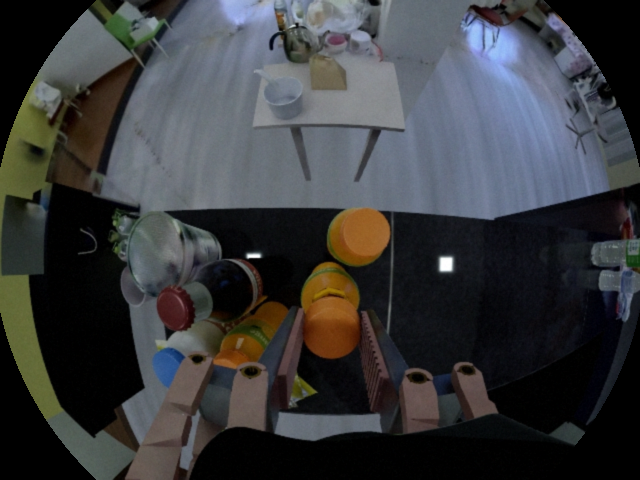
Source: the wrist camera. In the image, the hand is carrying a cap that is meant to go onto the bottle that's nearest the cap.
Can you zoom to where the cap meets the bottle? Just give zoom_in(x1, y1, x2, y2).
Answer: zoom_in(290, 280, 390, 380)
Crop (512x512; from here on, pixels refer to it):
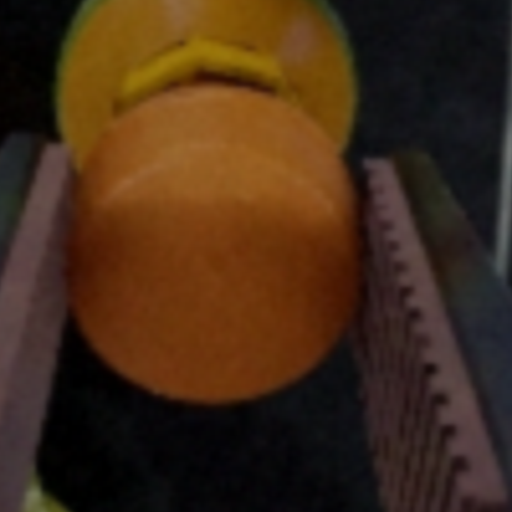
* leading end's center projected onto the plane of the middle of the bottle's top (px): (211, 195)
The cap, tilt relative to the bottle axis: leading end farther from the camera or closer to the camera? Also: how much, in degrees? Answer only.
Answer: 5° closer
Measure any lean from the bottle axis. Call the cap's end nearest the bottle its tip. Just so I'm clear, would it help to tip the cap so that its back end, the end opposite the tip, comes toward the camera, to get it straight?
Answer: Yes
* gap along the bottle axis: 9 mm
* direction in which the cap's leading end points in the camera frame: [0.04, -0.04, 1.00]
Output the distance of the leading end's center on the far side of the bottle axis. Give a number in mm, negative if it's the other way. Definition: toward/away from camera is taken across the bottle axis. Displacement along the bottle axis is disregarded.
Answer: 4
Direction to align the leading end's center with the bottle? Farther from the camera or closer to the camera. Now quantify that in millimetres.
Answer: 4 mm closer
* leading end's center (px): (213, 217)
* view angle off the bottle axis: 15°
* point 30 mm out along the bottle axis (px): (215, 243)
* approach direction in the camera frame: [0.03, 0.05, 1.00]
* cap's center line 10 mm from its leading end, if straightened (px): (214, 246)
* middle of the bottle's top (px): (210, 163)
